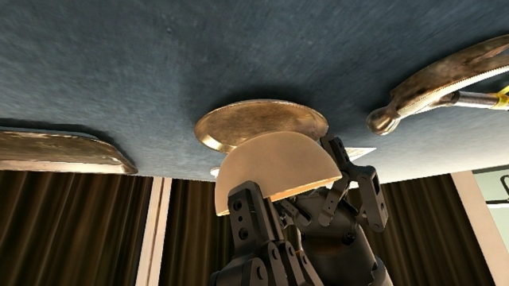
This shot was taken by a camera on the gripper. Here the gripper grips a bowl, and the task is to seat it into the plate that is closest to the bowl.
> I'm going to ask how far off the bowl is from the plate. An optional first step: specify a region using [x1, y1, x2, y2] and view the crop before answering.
[130, 20, 380, 270]
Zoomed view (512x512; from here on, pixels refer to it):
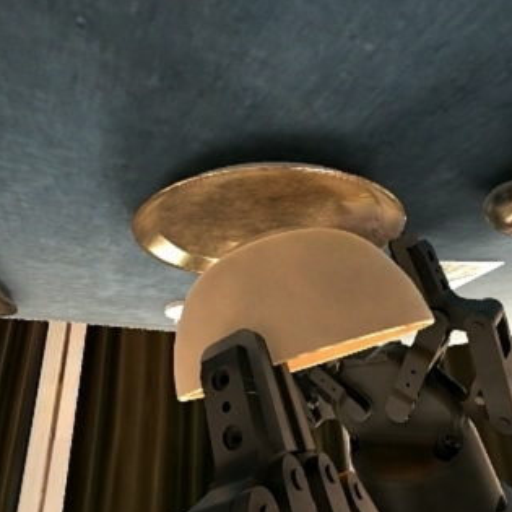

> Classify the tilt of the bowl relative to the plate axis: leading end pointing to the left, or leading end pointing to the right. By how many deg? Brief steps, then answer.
Leading end at (269, 249)
50 mm back along its center line: (301, 347)
If it were straight, that would be at (273, 351)
The difference has a component of 27.9 px to the right
At about 2.2 px/mm, that's 27.9 / 2.2 = 12.7 mm
Its tail end leans asin(12.7 / 50) = 15° that way, so its leading end points to the left
So: 15° left

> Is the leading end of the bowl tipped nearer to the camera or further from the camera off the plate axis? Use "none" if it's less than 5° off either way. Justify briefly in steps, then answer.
If it were straight, the bowl would be seen about 68° from end-on
It's seen about 71° from end-on
Its tail end leans 71 - 68 = 3° further from the camera, so its leading end points nearer to the camera
So: none

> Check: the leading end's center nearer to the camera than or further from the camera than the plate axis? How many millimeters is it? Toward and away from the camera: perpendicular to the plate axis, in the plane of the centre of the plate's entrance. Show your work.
Leading end at (269, 249), plate at (268, 239)
Gap along the axis ≈ 9.3 mm
Pushed straight in, it lands at (269, 232)
Its miss has a component of 7.2 px nearer to the camera
Scale that way ≈ 0.78 px/mm
Offset = 7.2 / 0.78 = 9.2 mm
So: 9.2 mm nearer

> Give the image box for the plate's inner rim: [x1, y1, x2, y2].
[140, 171, 398, 277]

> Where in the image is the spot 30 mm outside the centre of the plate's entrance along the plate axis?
(270, 294)

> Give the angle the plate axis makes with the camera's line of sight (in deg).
67
